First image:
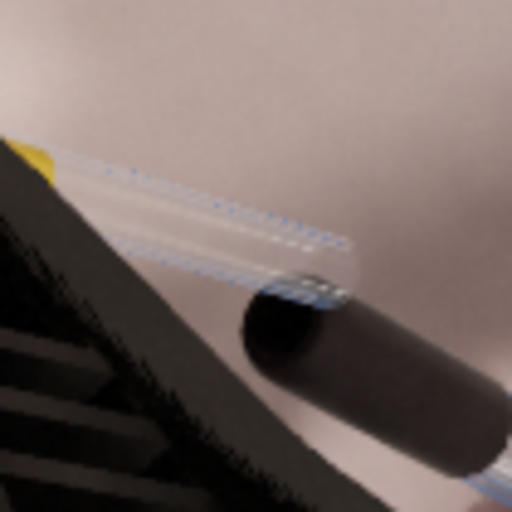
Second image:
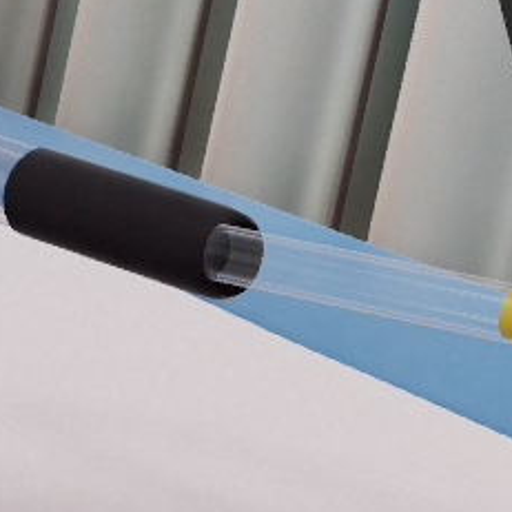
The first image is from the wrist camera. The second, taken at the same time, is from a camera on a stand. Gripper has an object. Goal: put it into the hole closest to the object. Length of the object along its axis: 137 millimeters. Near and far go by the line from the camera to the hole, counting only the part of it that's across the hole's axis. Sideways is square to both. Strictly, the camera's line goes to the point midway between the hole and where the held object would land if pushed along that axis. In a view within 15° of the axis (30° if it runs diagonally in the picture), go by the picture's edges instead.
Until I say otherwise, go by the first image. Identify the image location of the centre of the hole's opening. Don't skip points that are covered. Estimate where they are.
(282, 321)
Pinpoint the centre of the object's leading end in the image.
(332, 273)
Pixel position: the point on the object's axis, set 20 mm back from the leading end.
(147, 217)
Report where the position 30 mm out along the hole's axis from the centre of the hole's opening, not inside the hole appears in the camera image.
(18, 168)
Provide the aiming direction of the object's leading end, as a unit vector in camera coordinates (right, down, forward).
[0.66, 0.18, 0.73]
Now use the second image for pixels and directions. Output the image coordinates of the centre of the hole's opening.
(236, 258)
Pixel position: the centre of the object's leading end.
(218, 252)
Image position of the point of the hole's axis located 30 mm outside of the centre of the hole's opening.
(483, 356)
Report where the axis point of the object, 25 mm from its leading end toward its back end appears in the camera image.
(450, 300)
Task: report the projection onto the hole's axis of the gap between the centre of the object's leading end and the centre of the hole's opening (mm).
2.5 mm
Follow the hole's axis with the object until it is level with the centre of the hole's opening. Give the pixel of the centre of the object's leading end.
(199, 244)
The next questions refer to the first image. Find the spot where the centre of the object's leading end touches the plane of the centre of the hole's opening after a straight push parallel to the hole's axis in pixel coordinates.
(351, 284)
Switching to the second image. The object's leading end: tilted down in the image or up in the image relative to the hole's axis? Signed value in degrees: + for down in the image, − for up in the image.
+8.6
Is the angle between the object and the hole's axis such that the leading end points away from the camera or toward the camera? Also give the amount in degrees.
toward, 6.3°
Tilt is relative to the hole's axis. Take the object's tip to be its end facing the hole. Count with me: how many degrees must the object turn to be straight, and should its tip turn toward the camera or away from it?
6.3 degrees, away from the camera.
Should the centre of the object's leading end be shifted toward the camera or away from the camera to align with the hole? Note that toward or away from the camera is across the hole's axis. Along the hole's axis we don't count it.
away
